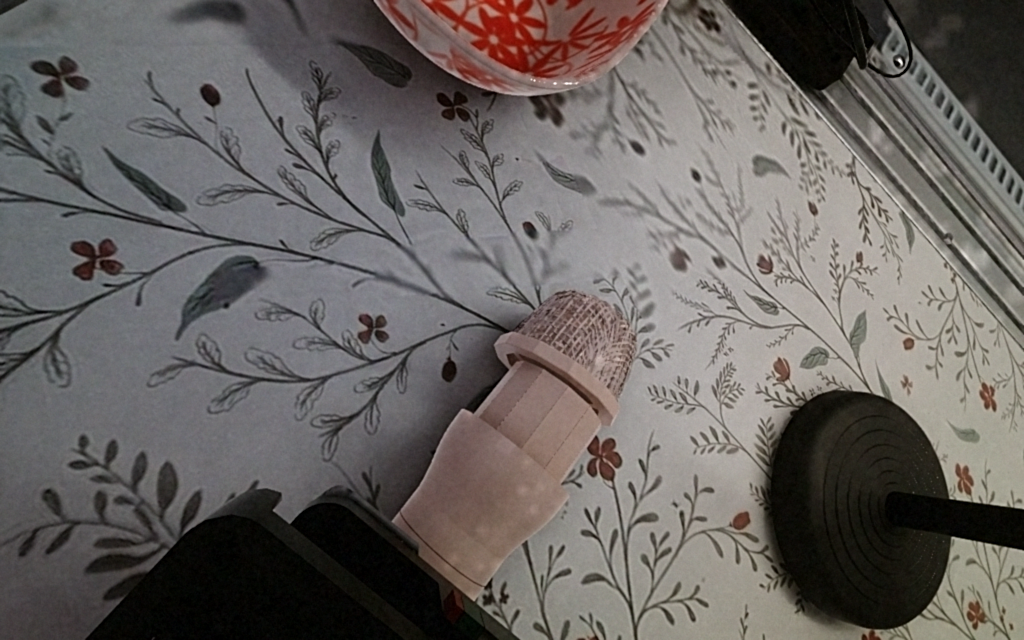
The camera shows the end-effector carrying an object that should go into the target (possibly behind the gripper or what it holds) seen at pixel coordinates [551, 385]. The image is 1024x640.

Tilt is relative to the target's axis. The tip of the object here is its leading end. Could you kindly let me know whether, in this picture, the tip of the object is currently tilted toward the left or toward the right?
The tip is tilted toward the right.
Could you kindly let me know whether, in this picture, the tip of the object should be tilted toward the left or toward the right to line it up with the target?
The tip should be tilted toward the left.
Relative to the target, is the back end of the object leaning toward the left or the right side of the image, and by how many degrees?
Toward the left side, 3.8 degrees
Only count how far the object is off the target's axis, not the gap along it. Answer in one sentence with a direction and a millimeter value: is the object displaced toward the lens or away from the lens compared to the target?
It is displaced 5 mm toward the lens.
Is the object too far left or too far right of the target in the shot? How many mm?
Right, 4 mm
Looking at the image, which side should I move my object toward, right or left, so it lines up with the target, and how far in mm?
Left, 4 mm
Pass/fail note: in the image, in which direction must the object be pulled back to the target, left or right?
Left
